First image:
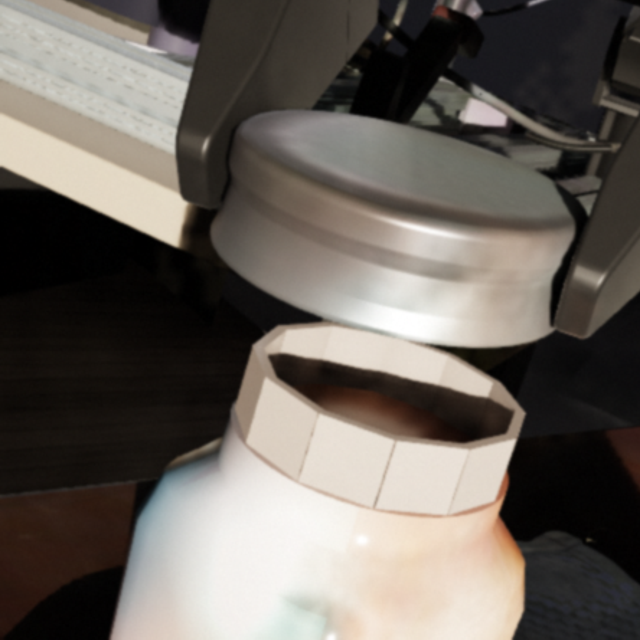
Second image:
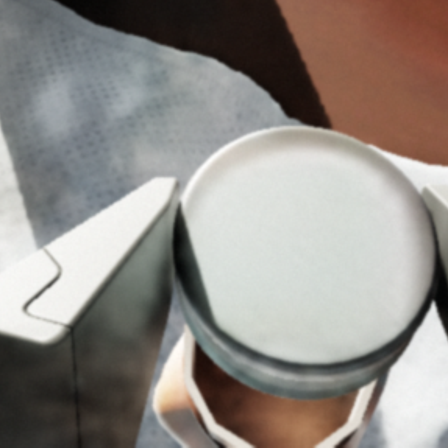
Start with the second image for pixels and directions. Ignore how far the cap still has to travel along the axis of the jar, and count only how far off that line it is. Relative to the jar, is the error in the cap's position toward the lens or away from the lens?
Away from the lens
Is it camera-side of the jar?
No.
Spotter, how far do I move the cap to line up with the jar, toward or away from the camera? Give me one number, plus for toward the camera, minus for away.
+9.7 mm
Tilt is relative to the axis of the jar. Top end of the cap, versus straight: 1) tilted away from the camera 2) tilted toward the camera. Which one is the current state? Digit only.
1
